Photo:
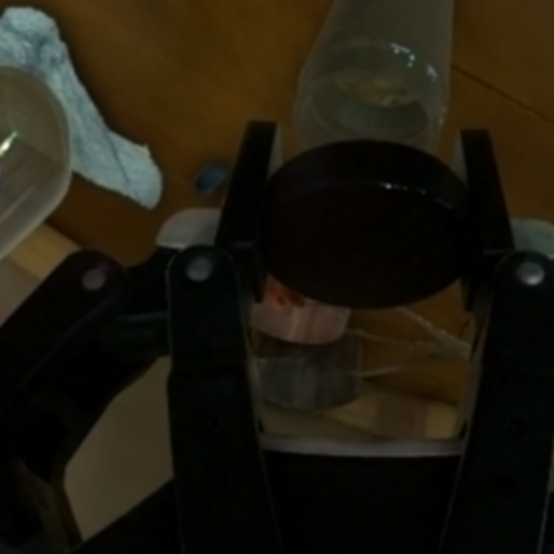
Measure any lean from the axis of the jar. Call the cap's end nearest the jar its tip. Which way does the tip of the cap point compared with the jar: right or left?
Left
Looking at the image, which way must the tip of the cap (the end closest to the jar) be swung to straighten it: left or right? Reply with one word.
right
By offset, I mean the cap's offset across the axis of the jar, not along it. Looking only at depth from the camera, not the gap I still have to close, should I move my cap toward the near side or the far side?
Toward the far side.
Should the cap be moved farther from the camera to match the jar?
Yes
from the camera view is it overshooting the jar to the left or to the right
to the right
